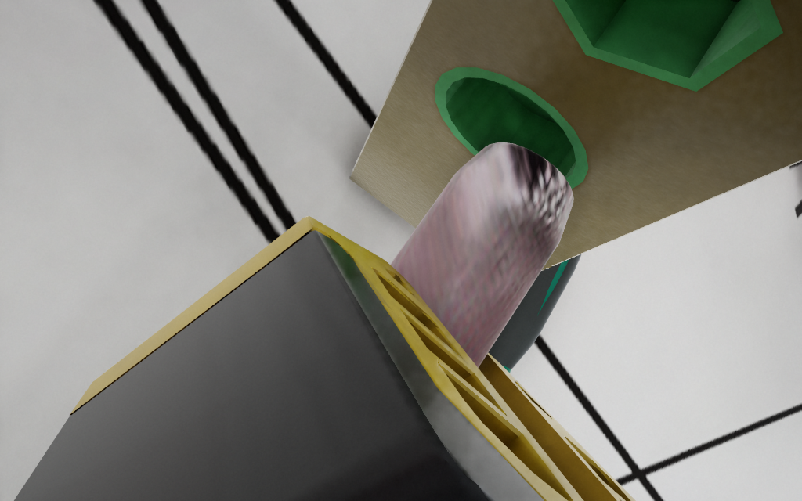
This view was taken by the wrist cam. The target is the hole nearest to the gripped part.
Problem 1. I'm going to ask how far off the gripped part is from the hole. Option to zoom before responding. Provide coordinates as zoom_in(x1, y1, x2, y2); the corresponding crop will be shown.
zoom_in(330, 0, 750, 420)
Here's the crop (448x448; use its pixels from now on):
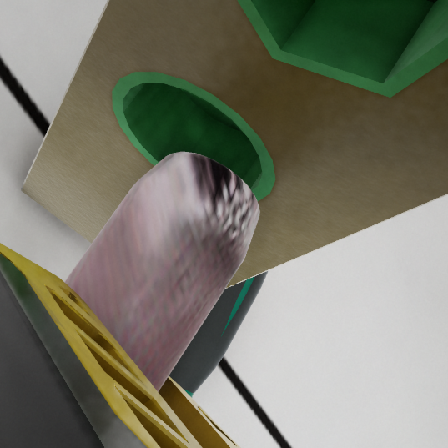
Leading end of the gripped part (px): [216, 180]
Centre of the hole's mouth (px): [190, 141]
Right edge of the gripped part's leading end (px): [261, 210]
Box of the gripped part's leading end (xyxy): [171, 143, 264, 214]
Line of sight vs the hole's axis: 62 deg
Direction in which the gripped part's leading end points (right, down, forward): [0.56, -0.79, 0.25]
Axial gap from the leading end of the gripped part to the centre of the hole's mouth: 3.7 mm
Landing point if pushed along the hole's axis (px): [229, 161]

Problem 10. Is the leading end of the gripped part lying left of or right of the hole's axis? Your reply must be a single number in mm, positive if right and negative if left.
6.5

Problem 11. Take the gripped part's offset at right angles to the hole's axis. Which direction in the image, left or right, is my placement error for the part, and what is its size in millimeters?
Right, 6.5 mm

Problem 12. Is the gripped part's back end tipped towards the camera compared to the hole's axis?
No

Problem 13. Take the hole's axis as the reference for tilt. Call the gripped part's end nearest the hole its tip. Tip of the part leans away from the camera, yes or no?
No

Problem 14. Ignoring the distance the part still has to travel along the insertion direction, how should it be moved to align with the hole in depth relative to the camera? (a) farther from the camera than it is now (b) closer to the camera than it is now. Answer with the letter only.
a

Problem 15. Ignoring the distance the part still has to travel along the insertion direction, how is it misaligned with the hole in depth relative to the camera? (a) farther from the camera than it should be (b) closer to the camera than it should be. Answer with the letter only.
b
